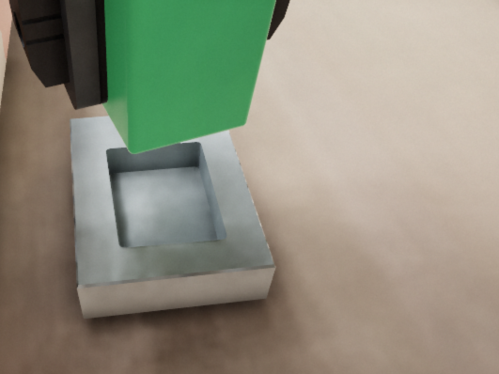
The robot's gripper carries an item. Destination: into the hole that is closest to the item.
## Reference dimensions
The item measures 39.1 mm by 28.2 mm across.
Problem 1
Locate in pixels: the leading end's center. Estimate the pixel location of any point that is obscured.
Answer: (154, 87)
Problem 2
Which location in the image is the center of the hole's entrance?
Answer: (162, 190)
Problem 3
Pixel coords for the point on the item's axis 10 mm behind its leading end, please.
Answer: (156, 48)
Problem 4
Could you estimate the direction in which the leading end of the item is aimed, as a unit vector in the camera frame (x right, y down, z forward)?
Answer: [-0.04, 0.53, 0.85]
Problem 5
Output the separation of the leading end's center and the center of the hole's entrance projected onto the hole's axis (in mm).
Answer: 33.5
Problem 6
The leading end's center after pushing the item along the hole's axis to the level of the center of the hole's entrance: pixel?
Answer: (155, 192)
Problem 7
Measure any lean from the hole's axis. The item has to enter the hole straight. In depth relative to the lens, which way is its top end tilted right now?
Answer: Toward the lens
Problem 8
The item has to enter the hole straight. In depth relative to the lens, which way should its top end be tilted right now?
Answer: Away from the lens
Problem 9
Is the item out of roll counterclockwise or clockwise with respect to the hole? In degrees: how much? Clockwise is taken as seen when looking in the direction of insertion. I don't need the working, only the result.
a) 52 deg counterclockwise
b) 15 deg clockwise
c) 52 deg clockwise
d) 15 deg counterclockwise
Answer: d
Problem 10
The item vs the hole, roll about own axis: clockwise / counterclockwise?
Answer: Counterclockwise
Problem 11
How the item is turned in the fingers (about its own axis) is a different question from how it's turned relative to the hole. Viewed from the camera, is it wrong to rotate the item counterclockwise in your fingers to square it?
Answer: Yes
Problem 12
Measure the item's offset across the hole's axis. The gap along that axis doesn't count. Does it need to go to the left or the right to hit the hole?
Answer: right
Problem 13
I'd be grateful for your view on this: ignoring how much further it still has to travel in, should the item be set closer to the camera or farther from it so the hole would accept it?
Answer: farther
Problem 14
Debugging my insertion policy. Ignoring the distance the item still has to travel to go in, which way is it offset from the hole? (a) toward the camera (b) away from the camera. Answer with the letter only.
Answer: a
